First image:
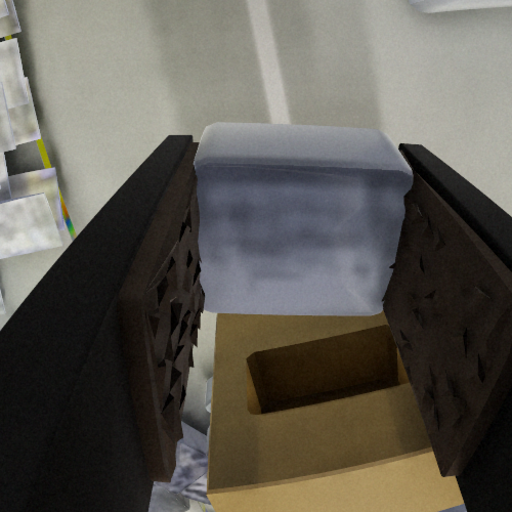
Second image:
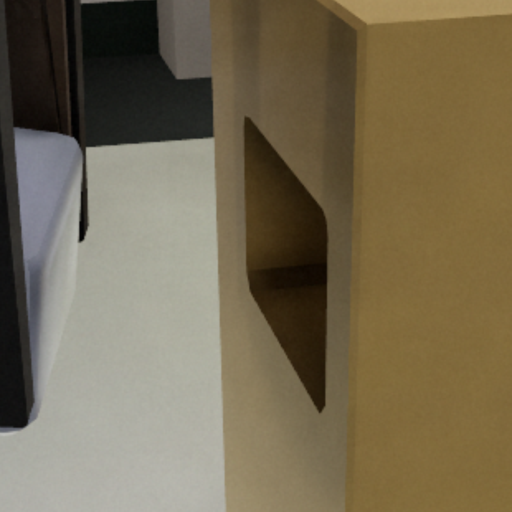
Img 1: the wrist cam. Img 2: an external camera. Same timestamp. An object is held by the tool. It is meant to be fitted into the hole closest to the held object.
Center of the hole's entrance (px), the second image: (281, 256)
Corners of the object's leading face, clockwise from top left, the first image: (208, 256), (365, 260), (383, 319), (198, 316)
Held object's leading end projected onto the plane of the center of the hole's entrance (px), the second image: (291, 256)
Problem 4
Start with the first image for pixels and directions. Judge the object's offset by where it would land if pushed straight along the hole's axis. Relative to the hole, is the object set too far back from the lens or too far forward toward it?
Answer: Too far forward toward the lens, 2 mm.
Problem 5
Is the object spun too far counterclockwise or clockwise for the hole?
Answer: Clockwise
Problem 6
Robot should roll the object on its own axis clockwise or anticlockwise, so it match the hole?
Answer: anticlockwise
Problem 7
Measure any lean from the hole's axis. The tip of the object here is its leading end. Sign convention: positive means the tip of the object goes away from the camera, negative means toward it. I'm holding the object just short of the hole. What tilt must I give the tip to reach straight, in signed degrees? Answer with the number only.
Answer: -8
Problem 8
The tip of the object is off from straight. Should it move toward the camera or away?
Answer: toward
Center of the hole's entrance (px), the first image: (327, 367)
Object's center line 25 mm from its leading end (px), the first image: (300, 156)
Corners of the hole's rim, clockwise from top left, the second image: (243, 110), (328, 216), (325, 423), (246, 285)
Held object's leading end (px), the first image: (290, 286)
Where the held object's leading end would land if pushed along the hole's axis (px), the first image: (308, 376)
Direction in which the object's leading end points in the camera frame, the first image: [-0.03, 0.85, 0.53]
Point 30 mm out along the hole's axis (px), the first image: (304, 238)
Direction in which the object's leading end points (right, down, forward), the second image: [0.99, 0.12, 0.05]
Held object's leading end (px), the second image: (61, 279)
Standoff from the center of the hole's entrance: 22 mm
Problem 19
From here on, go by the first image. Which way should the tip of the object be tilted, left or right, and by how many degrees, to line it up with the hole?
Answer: Right, 13 degrees
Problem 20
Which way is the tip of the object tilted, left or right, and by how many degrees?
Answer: Left, 13 degrees
